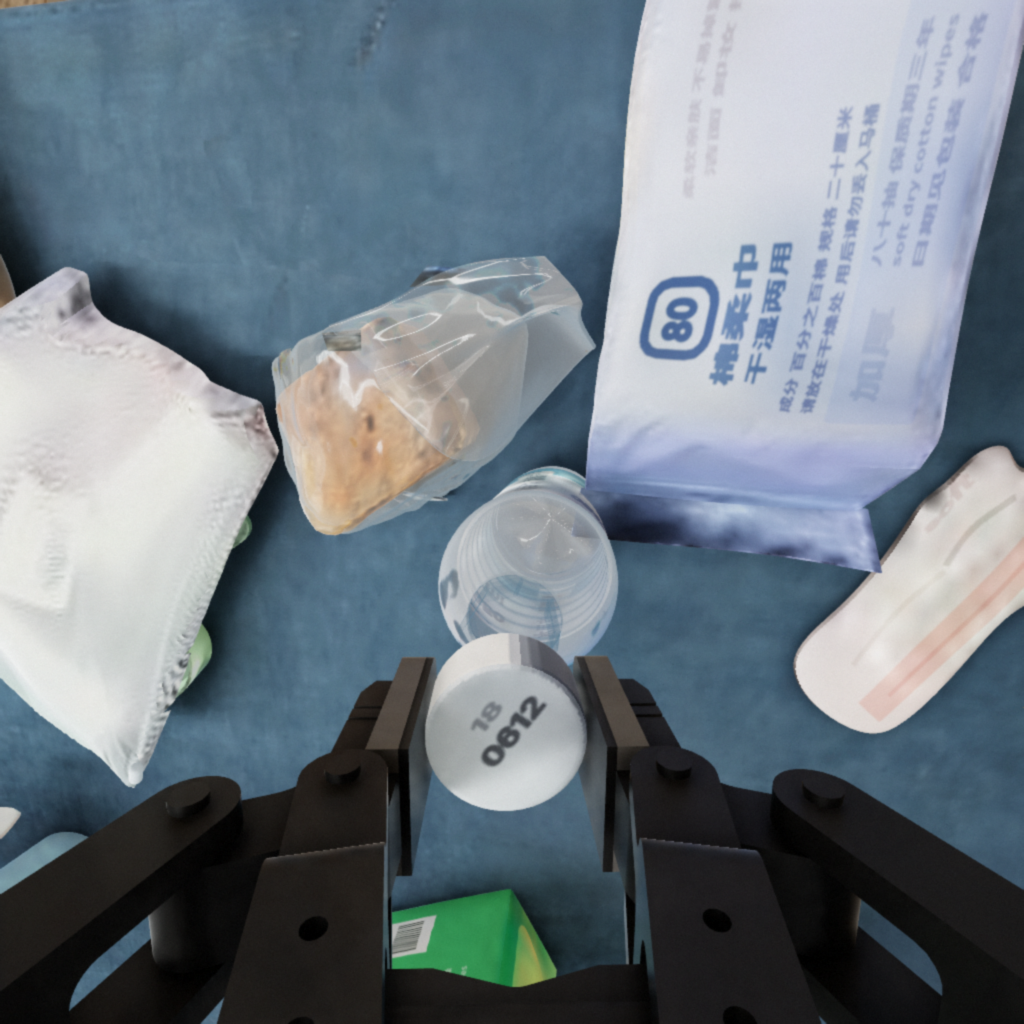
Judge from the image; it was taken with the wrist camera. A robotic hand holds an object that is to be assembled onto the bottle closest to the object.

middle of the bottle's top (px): (507, 640)
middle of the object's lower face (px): (505, 698)
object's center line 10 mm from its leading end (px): (505, 724)
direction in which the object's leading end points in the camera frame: [-0.02, -0.19, 0.98]
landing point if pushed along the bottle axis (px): (518, 655)
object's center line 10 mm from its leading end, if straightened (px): (497, 724)
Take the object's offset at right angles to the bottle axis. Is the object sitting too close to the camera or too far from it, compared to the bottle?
Too far
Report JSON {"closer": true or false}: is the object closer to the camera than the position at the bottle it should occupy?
{"closer": false}
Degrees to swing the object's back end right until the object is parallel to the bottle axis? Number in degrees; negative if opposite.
-9
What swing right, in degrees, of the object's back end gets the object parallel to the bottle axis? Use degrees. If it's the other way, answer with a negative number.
-9
